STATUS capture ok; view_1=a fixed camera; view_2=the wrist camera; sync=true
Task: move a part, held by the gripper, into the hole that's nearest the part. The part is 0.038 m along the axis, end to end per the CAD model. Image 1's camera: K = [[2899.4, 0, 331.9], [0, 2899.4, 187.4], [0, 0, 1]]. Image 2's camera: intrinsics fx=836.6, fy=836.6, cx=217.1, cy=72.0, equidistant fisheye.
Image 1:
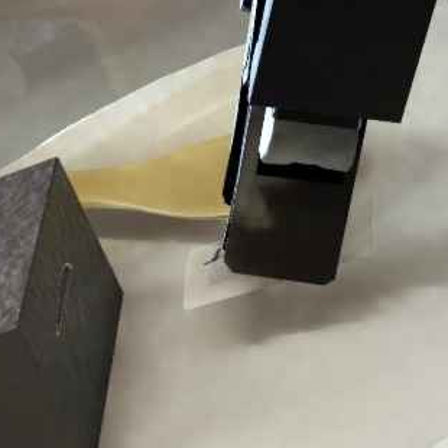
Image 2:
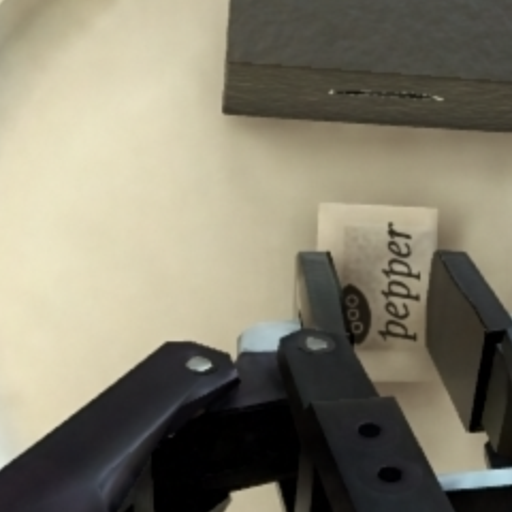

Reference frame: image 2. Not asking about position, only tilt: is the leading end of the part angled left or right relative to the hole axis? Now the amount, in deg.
Right, 1°

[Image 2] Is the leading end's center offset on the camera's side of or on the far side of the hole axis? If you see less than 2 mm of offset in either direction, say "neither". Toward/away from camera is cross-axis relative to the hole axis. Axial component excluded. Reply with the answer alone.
Far side

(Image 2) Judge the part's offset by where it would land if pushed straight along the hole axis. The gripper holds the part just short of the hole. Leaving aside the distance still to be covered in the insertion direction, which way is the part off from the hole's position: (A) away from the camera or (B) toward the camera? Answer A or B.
A

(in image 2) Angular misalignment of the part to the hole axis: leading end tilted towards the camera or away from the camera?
Towards

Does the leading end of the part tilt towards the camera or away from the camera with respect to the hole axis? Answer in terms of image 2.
Towards

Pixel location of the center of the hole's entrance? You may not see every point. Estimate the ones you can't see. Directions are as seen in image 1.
(61, 294)

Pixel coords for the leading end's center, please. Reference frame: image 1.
(186, 276)

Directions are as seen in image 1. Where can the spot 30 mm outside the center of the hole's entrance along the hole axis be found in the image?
(204, 243)

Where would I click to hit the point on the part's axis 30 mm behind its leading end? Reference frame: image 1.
(332, 232)

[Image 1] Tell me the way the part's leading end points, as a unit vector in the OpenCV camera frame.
[-0.95, 0.29, 0.14]

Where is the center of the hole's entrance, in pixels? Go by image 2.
(378, 93)

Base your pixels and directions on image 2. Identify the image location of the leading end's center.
(379, 205)

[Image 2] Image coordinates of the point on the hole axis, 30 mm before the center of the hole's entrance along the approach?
(377, 229)

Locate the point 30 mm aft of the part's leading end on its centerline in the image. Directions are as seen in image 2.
(374, 343)

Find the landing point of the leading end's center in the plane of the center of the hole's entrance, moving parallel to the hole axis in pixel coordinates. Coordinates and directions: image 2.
(380, 103)

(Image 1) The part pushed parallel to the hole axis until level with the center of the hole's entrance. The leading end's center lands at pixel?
(75, 316)
